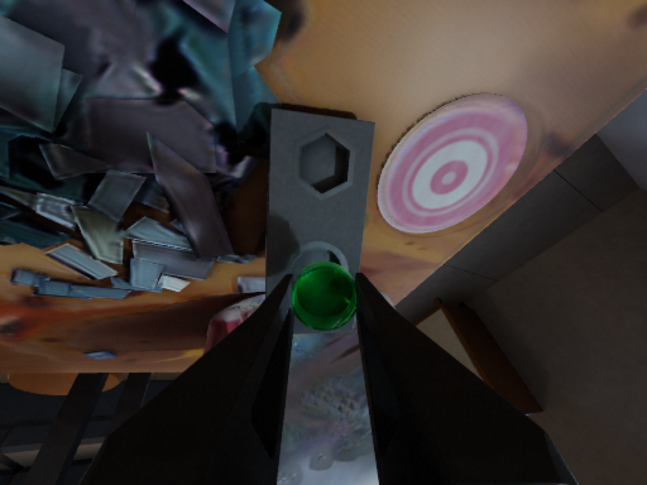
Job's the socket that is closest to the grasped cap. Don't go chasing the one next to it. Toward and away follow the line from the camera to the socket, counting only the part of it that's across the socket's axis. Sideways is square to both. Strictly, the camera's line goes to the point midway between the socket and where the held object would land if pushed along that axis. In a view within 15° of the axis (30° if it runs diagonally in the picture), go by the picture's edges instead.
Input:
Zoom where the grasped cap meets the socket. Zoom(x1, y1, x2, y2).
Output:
zoom(230, 200, 360, 330)
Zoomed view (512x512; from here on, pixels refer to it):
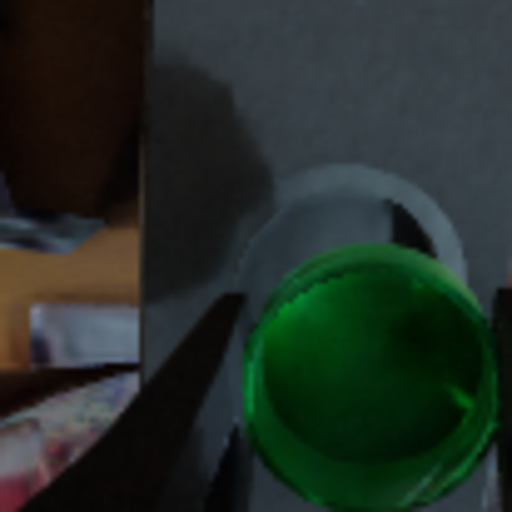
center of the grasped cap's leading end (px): (371, 357)
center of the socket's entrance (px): (339, 293)
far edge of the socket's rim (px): (380, 380)
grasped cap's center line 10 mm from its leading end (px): (372, 390)
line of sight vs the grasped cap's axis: 21°
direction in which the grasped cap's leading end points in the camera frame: [0.00, -0.16, 0.99]
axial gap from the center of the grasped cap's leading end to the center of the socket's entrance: 2.3 cm
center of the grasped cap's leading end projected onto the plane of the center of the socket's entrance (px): (342, 294)
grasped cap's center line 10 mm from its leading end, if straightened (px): (388, 393)
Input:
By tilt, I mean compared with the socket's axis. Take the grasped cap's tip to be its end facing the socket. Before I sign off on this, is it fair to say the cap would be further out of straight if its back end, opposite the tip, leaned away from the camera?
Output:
No
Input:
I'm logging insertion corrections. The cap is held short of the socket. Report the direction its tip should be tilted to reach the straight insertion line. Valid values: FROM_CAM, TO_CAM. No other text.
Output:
TO_CAM
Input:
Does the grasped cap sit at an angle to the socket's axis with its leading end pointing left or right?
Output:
right
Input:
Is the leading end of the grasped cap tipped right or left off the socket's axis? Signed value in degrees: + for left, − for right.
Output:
-8
